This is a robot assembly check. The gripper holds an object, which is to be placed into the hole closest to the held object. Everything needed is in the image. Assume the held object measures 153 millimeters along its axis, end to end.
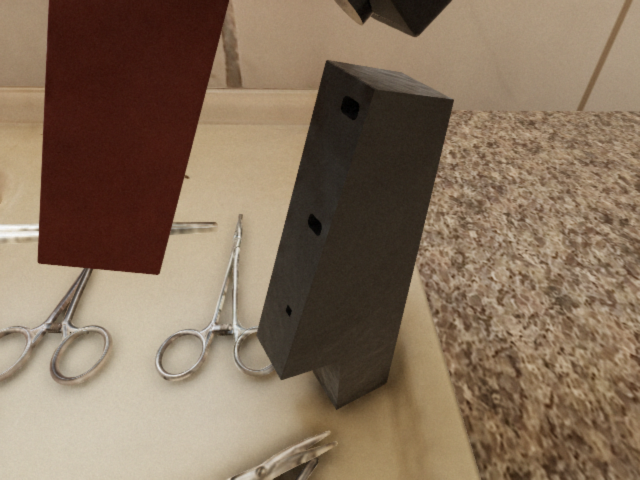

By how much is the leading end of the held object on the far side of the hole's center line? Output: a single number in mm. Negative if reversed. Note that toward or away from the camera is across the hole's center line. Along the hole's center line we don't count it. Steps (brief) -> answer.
Leading end at (217, 227), hole at (314, 224)
Gap along the axis ≈ 28.8 mm
Pushed straight in, it lands at (316, 218)
Its miss has a component of 2.8 px toward the camera
Scale that way ≈ 1.94 px/mm
Offset = 2.8 / 1.94 = 1.4 mm
Final answer: -1.4
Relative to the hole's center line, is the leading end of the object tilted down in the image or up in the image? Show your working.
Leading end at (217, 227)
30 mm back along its center line: (77, 231)
If it were straight, that would be at (75, 239)
The difference has a component of 8.1 px up in the image
At about 4.76 px/mm, that's 8.1 / 4.76 = 1.7 mm
Its rear end leans asin(1.7 / 30) = 3° that way, so its leading end points down in the image
Final answer: down
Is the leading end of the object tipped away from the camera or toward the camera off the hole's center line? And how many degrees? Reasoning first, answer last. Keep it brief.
If it were straight, the object would be seen about 70° from end-on
It's seen about 85° from end-on
Its rear end leans 85 - 70 = 15° away from the camera, so its leading end points toward the camera
Final answer: 15° toward
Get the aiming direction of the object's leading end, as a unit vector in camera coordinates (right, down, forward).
[0.94, -0.04, 0.33]
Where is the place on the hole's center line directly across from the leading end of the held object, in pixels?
(216, 234)
